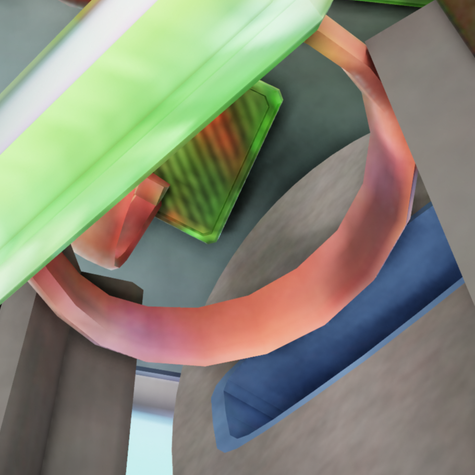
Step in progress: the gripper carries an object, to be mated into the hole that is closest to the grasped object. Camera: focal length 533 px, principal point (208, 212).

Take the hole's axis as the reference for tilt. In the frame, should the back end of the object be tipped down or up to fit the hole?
down
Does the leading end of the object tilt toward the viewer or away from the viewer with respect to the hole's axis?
Away
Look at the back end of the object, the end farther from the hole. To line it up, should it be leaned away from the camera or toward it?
Away
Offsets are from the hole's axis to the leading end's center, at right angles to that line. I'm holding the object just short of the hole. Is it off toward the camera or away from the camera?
It's off toward the camera.
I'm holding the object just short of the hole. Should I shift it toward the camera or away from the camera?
I should shift it away from the camera.
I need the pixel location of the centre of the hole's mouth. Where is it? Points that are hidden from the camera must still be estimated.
(345, 317)
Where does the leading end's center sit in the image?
(317, 299)
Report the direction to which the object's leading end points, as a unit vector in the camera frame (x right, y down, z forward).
[0.65, 0.60, 0.46]
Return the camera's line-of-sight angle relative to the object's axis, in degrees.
47.6
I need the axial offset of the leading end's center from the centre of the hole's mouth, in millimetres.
6.7
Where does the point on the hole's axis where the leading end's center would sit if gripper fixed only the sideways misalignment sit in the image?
(316, 296)
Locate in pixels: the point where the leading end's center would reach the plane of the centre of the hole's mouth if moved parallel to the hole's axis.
(346, 321)
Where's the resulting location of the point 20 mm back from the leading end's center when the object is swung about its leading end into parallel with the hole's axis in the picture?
(216, 225)
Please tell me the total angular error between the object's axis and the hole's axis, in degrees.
7.0
